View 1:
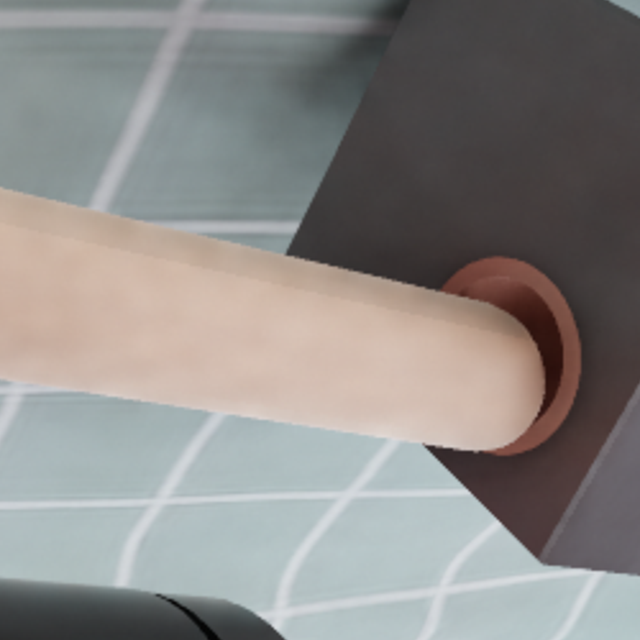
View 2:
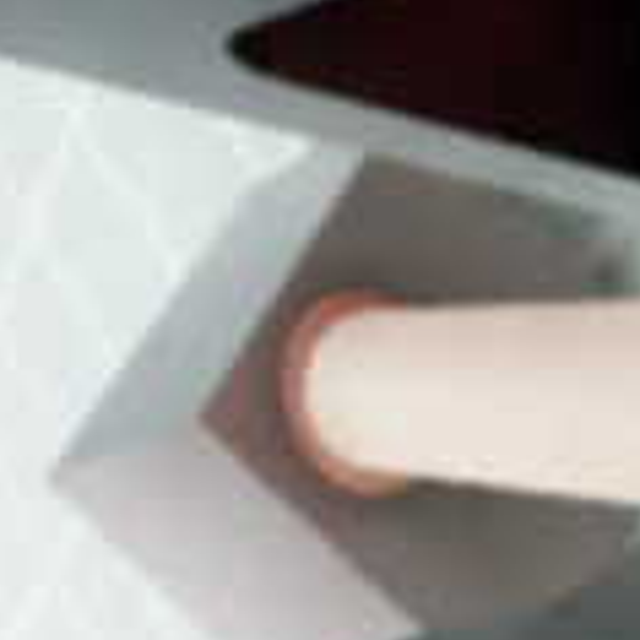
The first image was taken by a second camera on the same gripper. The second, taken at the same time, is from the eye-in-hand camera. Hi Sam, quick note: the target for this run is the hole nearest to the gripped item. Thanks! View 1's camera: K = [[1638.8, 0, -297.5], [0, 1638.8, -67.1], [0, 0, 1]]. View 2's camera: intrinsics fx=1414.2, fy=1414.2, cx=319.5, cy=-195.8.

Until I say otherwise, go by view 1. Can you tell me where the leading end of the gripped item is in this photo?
(487, 377)
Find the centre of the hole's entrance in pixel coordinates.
(497, 354)
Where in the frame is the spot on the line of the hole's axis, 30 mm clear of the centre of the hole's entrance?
(277, 316)
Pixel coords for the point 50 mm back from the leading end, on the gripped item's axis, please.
(175, 316)
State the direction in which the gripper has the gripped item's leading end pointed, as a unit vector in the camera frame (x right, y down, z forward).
[0.82, 0.25, 0.52]
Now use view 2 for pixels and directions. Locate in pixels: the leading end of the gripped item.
(354, 387)
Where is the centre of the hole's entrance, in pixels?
(365, 389)
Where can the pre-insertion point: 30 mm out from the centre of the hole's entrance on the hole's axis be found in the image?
(534, 328)
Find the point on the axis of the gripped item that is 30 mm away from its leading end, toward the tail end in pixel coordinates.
(526, 394)
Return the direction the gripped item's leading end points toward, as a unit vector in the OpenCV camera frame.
[-0.51, 0.31, 0.80]
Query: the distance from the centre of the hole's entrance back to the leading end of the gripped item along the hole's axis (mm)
2.0 mm
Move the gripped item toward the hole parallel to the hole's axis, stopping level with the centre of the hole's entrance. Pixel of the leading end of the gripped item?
(344, 391)
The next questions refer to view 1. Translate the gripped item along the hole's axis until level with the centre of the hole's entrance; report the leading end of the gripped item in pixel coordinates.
(500, 380)
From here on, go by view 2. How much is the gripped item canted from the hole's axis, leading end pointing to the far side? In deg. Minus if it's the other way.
4
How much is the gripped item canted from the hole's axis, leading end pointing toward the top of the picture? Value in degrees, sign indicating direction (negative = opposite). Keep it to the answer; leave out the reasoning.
11
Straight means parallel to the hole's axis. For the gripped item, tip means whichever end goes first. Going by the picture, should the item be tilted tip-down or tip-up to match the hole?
tip-down
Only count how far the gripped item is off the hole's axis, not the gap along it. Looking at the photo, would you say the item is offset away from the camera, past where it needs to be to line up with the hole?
No
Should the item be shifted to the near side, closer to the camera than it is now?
No
